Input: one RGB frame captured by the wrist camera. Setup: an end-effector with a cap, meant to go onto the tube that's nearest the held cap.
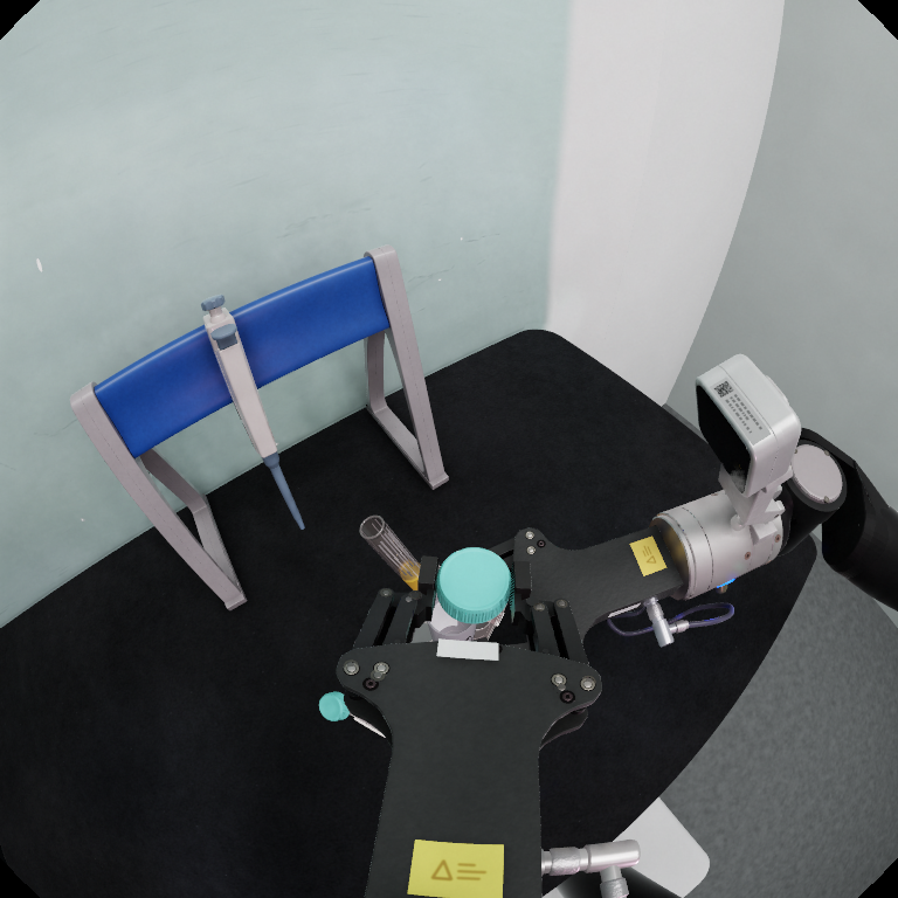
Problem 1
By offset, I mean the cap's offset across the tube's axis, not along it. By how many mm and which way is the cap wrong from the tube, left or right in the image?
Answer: 10.0 mm right
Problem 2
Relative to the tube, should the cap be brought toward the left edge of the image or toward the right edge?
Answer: It should be brought toward the left edge.
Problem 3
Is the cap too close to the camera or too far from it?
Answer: Too far
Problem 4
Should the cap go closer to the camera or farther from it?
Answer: Closer
